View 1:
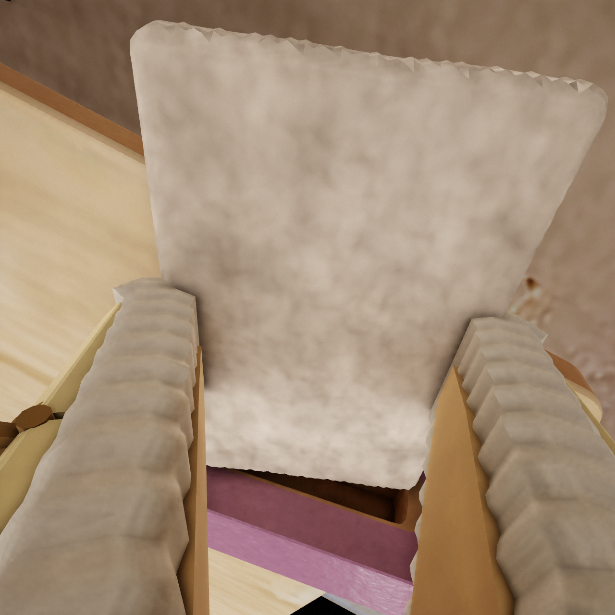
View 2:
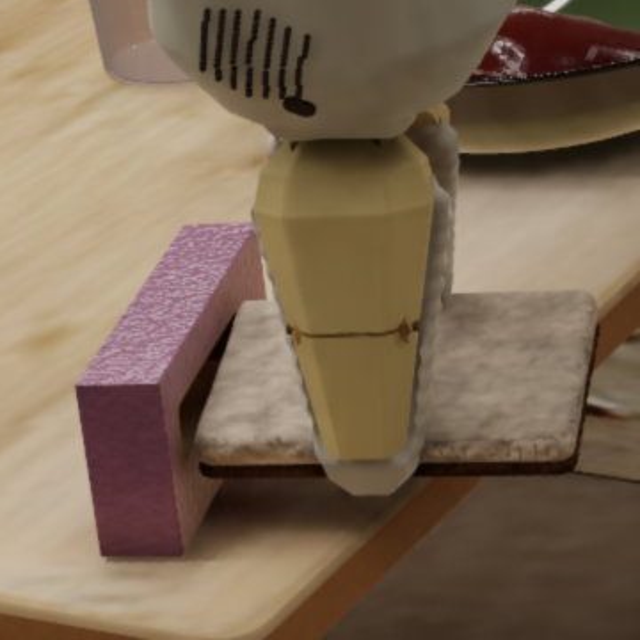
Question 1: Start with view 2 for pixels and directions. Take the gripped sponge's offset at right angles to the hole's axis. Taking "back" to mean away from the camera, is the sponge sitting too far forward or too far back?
too far forward
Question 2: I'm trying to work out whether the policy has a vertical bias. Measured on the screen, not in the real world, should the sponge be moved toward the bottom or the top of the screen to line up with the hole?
Top
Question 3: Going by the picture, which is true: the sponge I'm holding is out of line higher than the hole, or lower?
lower
